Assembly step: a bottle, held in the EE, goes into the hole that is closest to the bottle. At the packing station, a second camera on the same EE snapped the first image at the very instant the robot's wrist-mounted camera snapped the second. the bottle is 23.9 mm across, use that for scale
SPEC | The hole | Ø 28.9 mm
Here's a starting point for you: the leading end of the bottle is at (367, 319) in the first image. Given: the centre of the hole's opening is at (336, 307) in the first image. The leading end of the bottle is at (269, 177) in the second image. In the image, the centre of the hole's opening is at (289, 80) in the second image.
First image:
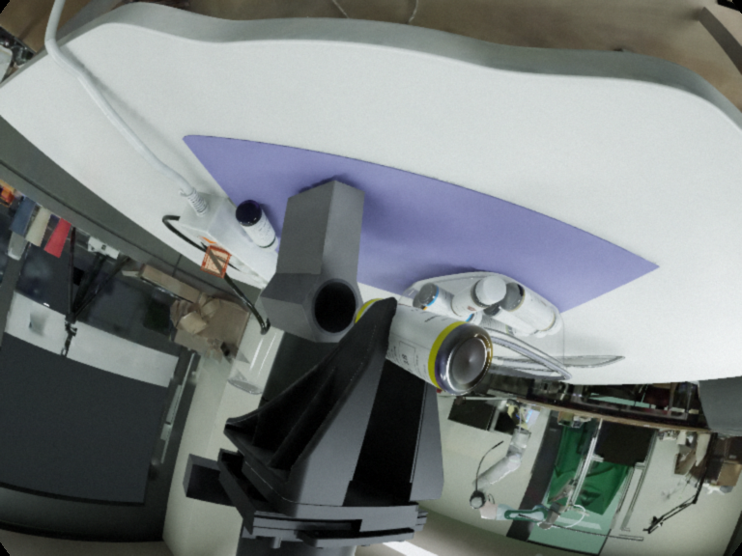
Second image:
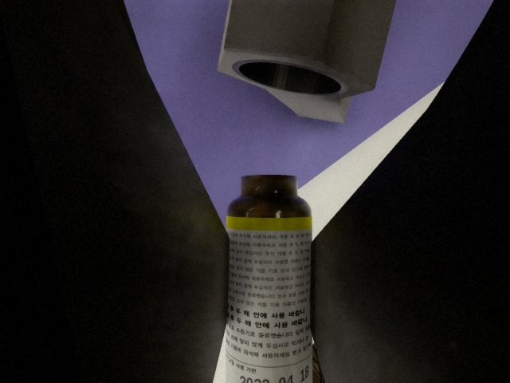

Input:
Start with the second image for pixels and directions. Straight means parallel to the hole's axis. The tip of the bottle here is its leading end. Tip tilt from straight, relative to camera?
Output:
9.1° away from the camera.
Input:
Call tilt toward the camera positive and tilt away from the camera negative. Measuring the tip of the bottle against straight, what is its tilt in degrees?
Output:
-9.1°
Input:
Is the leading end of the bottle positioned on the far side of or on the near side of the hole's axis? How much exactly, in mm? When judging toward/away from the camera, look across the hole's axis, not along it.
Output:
near side, 3 mm
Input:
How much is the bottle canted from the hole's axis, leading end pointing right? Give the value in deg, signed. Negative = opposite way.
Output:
-11.7
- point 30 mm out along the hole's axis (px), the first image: (372, 313)
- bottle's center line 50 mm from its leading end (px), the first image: (431, 346)
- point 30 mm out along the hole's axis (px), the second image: (267, 184)
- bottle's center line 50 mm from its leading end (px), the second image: (268, 357)
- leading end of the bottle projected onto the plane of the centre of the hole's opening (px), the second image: (289, 77)
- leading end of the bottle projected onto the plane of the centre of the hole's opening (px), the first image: (334, 312)
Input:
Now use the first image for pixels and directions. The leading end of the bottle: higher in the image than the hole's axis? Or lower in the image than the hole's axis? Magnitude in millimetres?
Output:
lower, 3 mm
